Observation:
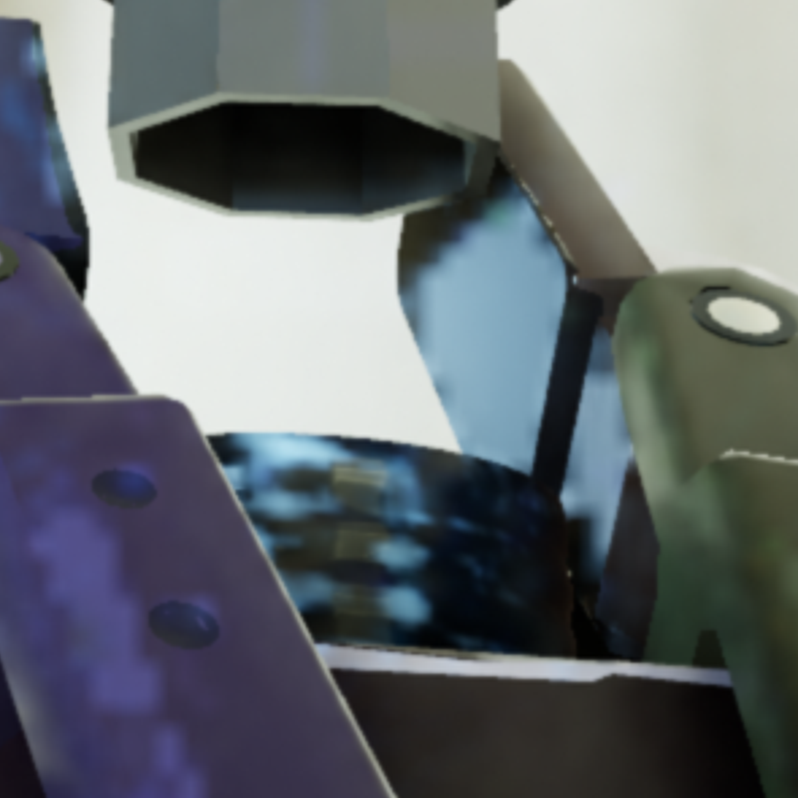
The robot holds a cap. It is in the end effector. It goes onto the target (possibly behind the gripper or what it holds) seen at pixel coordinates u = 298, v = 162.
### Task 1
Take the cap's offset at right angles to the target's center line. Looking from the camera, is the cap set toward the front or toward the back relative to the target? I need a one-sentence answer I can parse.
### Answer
It is set toward the back.

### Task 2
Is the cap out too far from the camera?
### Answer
Yes

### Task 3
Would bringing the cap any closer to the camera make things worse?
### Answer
No

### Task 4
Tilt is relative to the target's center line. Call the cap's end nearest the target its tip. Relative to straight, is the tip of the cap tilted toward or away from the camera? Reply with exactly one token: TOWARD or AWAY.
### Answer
AWAY

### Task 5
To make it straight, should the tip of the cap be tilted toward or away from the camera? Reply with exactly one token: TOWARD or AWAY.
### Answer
TOWARD
